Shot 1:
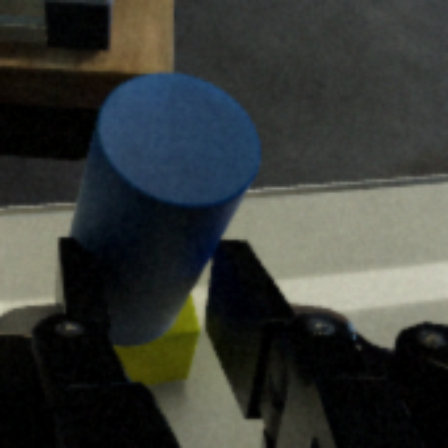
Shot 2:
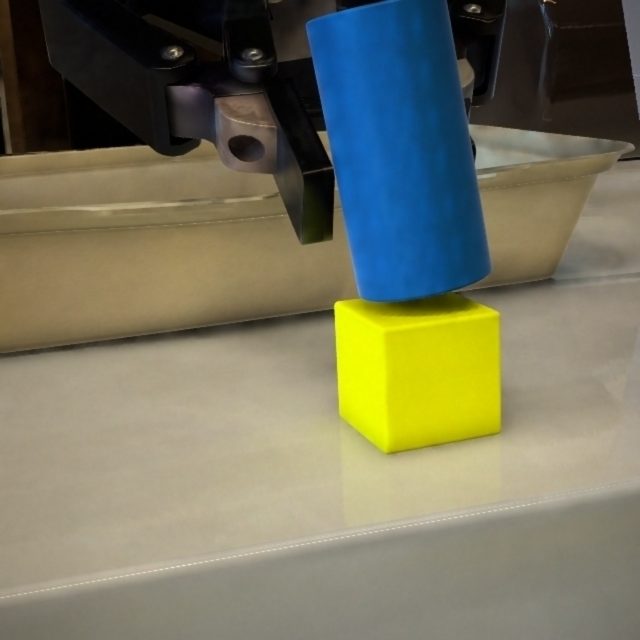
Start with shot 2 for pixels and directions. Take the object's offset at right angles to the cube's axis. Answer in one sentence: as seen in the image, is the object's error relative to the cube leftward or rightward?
Its error is rightward.

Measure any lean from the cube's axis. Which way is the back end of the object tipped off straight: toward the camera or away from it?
The back end is tipped away from the camera.

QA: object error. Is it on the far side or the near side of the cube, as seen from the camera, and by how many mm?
Far side, 3.3 mm

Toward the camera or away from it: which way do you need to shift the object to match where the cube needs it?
Toward

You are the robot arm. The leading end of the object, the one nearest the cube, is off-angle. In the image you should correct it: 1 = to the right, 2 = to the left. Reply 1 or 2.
2

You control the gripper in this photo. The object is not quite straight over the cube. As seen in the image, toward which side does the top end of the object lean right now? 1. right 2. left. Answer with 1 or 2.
2
